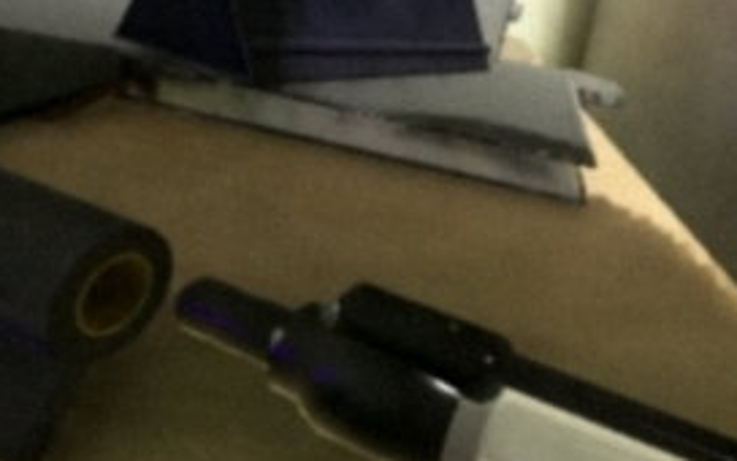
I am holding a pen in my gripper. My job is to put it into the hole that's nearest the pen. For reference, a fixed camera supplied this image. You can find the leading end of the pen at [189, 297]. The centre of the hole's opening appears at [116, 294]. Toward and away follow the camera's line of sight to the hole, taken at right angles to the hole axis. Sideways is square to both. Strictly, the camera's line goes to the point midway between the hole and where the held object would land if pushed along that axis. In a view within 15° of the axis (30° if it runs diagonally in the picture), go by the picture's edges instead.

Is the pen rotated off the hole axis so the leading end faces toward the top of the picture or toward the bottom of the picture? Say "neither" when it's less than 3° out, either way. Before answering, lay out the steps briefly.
Leading end at [189, 297]
30 mm back along its center line: [438, 406]
If it were straight, that would be at [439, 404]
The difference has a component of 2.2 px toward the bottom of the picture
At about 11.37 px/mm, that's 2.2 / 11.37 = 0.2 mm
Its back end leans asin(0.2 / 30) = 0° that way
So: neither
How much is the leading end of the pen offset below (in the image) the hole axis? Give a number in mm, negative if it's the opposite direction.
-2.5
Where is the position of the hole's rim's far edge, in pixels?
[139, 303]
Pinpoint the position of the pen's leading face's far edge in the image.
[203, 304]
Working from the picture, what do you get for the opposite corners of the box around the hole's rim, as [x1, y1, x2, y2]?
[80, 257, 148, 331]
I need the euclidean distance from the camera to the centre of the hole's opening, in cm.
8.3 cm
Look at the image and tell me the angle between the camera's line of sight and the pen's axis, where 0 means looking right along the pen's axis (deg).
55
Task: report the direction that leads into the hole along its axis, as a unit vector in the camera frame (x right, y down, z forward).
[-0.92, -0.28, 0.26]
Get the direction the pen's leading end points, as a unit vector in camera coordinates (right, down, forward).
[-0.92, -0.28, 0.27]
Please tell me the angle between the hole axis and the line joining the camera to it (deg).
50
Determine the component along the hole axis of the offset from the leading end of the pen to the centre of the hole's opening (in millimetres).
7.5
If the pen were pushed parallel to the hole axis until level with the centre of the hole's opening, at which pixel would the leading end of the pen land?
[135, 274]
